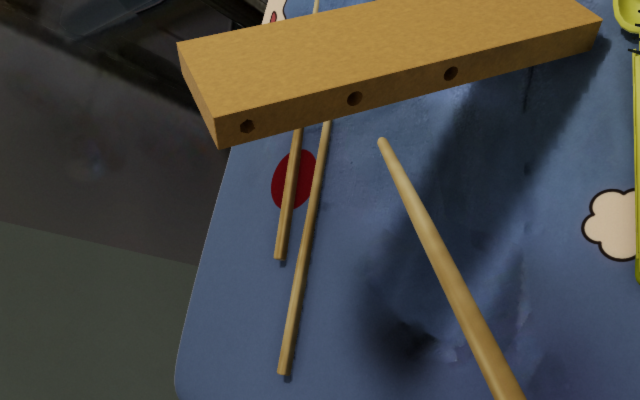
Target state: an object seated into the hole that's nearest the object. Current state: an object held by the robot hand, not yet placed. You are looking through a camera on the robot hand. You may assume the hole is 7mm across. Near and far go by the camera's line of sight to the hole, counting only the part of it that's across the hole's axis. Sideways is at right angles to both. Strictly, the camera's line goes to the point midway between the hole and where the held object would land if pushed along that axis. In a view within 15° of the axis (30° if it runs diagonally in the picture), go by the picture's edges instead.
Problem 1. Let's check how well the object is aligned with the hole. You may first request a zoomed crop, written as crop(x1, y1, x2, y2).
crop(320, 50, 450, 180)
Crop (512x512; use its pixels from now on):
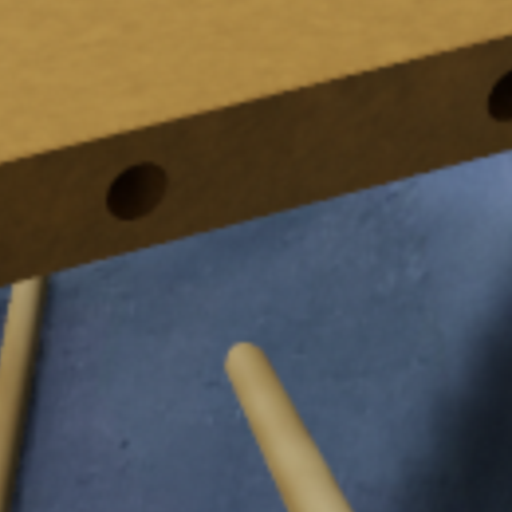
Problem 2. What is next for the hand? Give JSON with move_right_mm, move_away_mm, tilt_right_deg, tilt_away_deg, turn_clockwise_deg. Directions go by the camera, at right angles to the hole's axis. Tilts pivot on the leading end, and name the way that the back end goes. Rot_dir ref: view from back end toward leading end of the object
{"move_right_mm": 1.7, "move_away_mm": 5.0, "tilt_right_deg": 6, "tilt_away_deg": 15, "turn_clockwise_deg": 0}
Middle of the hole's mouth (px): (137, 191)
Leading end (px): (242, 355)
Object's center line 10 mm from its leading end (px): (270, 412)
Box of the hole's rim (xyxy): [106, 162, 167, 220]
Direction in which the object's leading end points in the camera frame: [-0.17, -0.59, 0.79]
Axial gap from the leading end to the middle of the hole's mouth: 30.8 mm
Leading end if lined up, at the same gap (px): (277, 370)
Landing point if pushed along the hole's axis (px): (102, 175)
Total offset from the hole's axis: 5.3 mm
